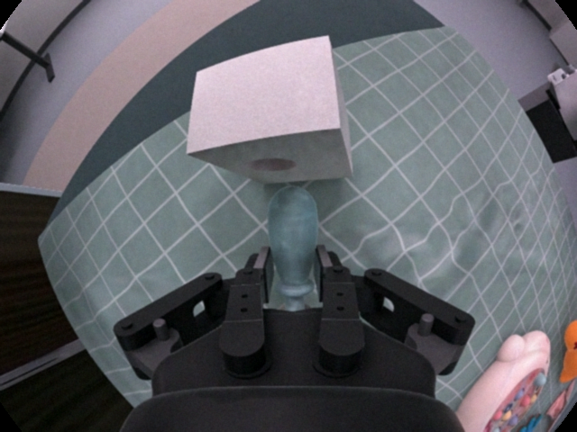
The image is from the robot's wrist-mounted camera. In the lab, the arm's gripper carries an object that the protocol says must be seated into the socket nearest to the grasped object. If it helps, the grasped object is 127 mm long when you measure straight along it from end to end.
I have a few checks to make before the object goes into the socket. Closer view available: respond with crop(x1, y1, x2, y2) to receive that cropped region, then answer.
crop(220, 80, 450, 310)
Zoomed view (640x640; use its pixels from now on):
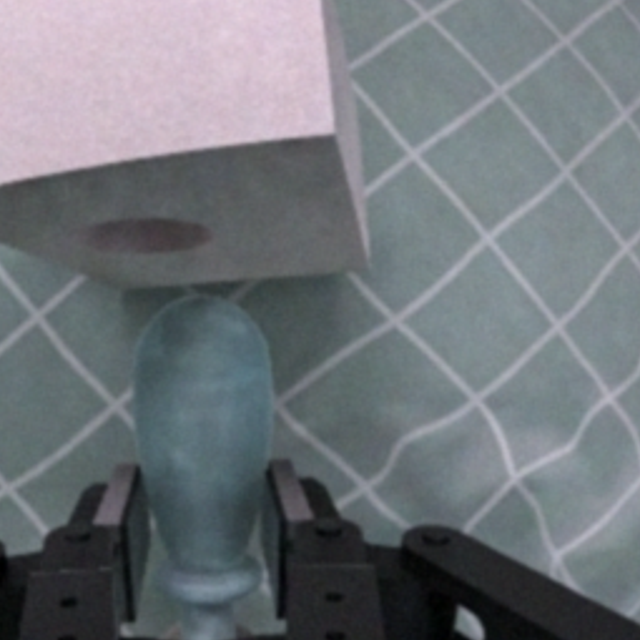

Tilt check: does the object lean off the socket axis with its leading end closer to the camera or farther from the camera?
Closer

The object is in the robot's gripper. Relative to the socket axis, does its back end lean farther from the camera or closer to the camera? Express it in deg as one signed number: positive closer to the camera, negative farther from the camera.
-7

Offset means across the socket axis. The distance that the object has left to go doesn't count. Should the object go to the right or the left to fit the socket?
It should go to the left.

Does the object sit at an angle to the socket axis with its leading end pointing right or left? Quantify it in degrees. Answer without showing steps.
1° left
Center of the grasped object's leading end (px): [199, 294]
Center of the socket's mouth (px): [145, 237]
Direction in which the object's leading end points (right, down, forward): [-0.03, -1.00, -0.06]
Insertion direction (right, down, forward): [-0.02, -1.00, 0.05]
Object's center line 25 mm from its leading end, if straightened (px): [202, 406]
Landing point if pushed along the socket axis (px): [198, 233]
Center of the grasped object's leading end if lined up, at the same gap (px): [146, 297]
